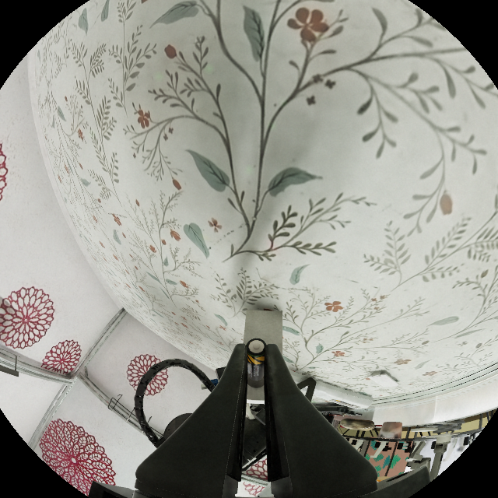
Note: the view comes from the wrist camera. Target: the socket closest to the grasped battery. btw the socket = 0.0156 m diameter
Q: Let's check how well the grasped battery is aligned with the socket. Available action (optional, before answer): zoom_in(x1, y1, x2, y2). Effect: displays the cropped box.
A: zoom_in(210, 340, 310, 440)
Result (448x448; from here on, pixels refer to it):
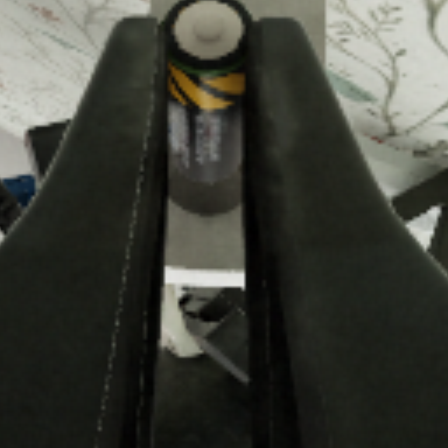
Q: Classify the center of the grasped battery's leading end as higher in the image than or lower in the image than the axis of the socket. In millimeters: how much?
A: 0.1 mm higher
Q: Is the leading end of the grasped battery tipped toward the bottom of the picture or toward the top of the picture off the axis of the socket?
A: Down
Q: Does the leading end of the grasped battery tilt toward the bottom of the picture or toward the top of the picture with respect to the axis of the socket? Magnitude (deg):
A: 7° down
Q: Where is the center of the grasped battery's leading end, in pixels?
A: (207, 152)
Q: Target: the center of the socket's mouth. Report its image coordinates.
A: (208, 171)
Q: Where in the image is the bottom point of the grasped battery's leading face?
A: (207, 184)
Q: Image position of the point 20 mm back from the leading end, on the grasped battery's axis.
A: (207, 105)
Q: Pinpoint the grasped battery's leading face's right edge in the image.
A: (242, 151)
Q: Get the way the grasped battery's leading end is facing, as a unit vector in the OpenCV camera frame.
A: [0.03, 0.81, 0.59]
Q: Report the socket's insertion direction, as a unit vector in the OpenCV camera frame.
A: [0.02, 0.73, 0.69]
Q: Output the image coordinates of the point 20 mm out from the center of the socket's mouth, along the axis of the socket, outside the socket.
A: (210, 147)
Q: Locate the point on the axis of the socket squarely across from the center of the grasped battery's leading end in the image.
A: (209, 153)
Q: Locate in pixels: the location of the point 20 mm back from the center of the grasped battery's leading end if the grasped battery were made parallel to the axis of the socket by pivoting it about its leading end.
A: (209, 123)
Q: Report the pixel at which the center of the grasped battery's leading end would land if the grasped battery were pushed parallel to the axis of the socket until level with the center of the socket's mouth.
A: (206, 170)
